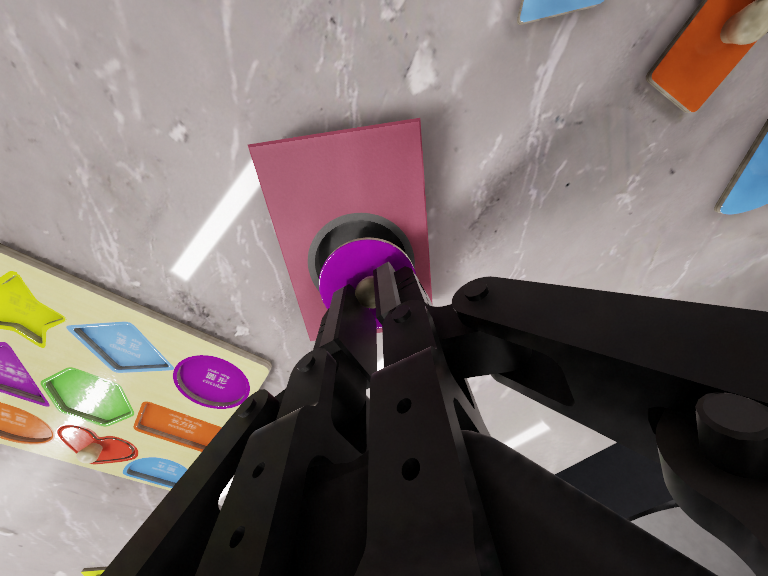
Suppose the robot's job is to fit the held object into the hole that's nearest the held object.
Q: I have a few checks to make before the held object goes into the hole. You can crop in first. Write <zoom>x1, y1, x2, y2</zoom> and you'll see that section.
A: <zoom>260, 200, 440, 380</zoom>
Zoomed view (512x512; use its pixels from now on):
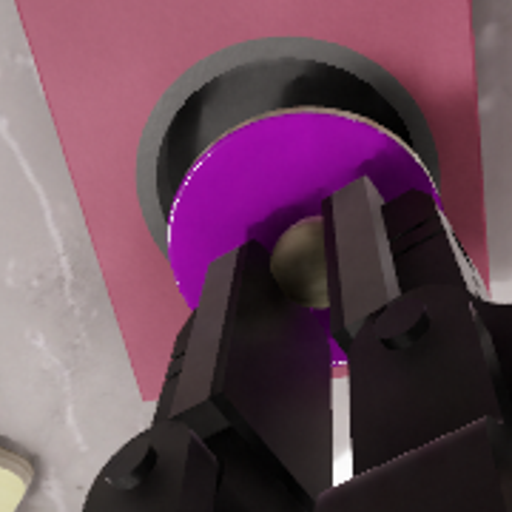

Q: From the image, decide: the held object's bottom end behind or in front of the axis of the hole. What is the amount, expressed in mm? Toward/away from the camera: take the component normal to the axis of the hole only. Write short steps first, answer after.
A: Leading end at (309,240), hole at (289,189)
Gap along the axis ≈ 10.4 mm
Pushed straight in, it lands at (311,212)
Its miss has a component of 20.8 px away from the viewer
Scale that way ≈ 5.57 px/mm
Offset = 20.8 / 5.57 = 3.7 mm
=> Behind, 3.7 mm
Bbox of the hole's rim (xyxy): [157, 58, 420, 302]
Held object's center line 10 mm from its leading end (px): (307,269)
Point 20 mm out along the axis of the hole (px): (282,244)
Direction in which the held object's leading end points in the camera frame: [-0.02, -0.42, 0.91]
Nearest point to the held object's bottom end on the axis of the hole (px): (285,216)
